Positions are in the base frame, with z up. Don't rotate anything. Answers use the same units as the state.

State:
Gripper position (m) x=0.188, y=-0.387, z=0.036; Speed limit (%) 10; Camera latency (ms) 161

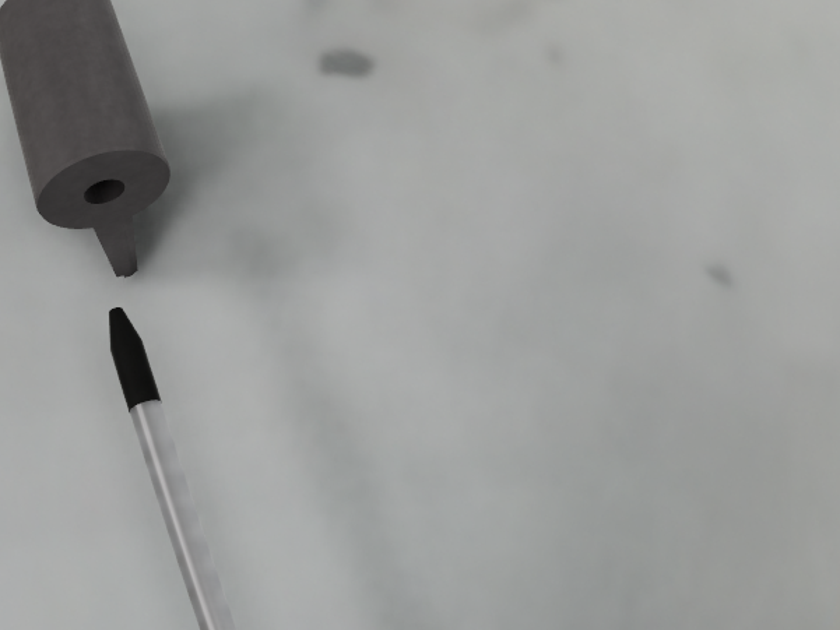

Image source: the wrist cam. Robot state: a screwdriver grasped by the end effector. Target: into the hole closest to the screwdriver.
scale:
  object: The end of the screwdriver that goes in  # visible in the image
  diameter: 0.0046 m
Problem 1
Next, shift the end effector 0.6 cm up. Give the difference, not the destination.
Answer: x=0.000, y=0.000, z=0.006
